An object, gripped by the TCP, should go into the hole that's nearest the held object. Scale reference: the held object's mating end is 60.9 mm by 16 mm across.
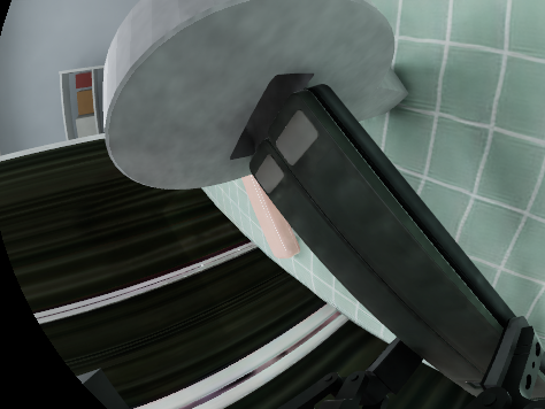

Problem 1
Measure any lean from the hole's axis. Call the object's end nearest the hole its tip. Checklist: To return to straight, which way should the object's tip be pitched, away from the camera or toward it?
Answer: The tip should be pitched 6° away from the camera.
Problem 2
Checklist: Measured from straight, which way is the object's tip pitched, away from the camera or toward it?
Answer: The tip is pitched 6° toward the camera.
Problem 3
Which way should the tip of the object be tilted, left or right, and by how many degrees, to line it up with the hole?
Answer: Right, 10 degrees
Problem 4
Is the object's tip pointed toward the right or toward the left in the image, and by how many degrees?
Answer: Toward the left, 10°
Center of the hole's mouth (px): (263, 123)
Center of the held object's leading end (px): (277, 128)
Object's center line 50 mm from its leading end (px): (351, 223)
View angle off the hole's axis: 65 deg
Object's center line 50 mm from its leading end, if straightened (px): (334, 237)
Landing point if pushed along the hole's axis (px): (273, 120)
